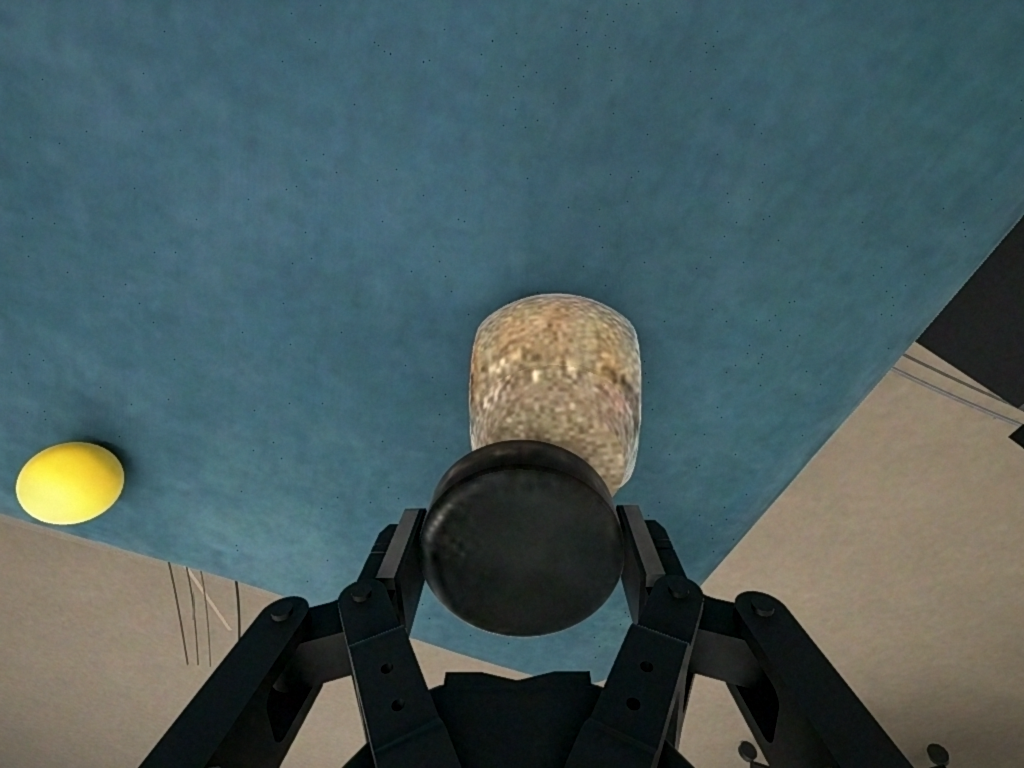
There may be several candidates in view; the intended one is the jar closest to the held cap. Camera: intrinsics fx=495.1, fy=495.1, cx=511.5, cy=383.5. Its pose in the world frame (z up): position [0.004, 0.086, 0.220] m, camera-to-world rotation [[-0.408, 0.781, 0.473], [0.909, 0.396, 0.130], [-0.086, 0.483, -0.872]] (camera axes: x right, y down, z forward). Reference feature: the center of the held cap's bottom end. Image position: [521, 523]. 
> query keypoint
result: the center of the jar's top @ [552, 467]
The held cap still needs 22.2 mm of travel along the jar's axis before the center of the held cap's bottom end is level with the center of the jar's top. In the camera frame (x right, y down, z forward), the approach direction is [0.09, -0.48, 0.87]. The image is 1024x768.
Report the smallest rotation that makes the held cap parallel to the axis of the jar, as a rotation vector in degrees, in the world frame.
[-1, 10, 0]
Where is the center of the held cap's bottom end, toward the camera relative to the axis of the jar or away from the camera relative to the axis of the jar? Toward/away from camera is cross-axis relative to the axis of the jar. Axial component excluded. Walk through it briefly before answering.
Leading end at [521, 523], jar at [552, 467]
Gap along the axis ≈ 22.2 mm
Pushed straight on, it lands at [525, 482]
Its miss has a component of 16.3 px away from the camera
Scale that way ≈ 2.04 px/mm
Offset = 16.3 / 2.04 = 8.0 mm
=> away
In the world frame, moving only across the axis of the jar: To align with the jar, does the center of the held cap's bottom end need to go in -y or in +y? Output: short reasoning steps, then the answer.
Move right ≈ 10.1 mm, along [-0.39, 0.92, 0.00]
Move away from the camera ≈ -8.0 mm, along [0.92, 0.39, 0.00]
y: 10.1 × 0.92 + -8.0 × 0.39 = 6.2 mm
=> +y
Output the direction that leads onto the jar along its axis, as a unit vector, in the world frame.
[0.00, 0.00, -1.00]
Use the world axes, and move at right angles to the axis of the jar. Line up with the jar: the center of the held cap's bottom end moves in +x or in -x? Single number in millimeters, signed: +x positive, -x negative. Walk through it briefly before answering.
Move right ≈ 10.1 mm, along [-0.39, 0.92, 0.00]
Move away from the camera ≈ -8.0 mm, along [0.92, 0.39, 0.00]
x: 10.1 × -0.39 + -8.0 × 0.92 = -11.3 mm
=> -11.3
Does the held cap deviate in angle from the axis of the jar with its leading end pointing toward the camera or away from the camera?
away
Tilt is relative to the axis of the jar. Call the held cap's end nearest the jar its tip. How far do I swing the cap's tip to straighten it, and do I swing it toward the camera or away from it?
9°, toward the camera
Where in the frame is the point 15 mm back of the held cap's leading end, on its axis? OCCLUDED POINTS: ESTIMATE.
[521, 551]
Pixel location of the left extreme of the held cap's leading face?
[428, 519]
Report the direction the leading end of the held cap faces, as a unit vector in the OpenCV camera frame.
[0.03, -0.33, 0.94]
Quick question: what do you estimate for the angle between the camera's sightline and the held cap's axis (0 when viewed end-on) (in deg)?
35 degrees
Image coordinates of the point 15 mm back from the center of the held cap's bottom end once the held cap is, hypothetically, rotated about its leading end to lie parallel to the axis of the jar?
[518, 557]
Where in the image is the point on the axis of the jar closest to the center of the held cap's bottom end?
[551, 508]
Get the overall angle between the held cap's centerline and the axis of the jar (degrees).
10 degrees
